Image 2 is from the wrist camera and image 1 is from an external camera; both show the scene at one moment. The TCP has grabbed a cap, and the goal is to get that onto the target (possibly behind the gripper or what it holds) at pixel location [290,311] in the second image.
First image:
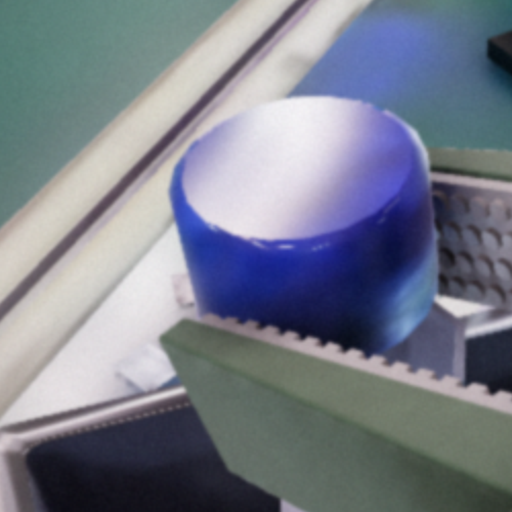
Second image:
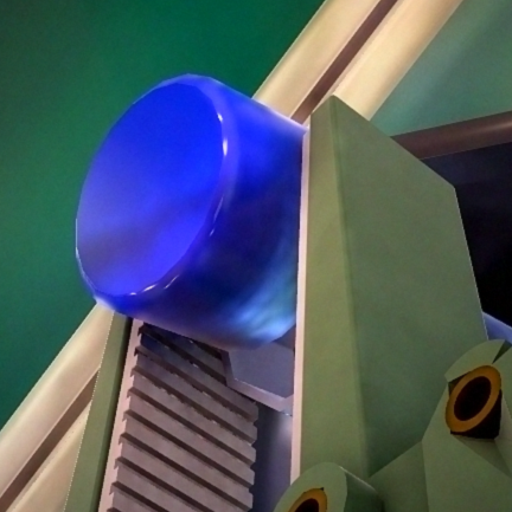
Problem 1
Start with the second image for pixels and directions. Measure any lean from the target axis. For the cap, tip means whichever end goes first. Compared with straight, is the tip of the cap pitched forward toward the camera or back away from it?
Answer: The tip is pitched forward toward the camera.
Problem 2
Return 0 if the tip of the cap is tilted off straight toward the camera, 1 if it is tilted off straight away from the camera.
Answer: 0
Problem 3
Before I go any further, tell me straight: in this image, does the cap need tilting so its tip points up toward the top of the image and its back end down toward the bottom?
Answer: No
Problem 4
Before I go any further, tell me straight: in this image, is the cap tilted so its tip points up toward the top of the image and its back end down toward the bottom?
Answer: Yes
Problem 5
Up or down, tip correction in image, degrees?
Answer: Down 3°
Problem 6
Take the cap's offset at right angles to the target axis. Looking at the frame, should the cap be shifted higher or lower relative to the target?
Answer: Lower
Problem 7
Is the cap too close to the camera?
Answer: No.
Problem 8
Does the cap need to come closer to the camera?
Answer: Yes.
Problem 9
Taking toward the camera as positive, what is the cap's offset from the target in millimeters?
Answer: -8 mm
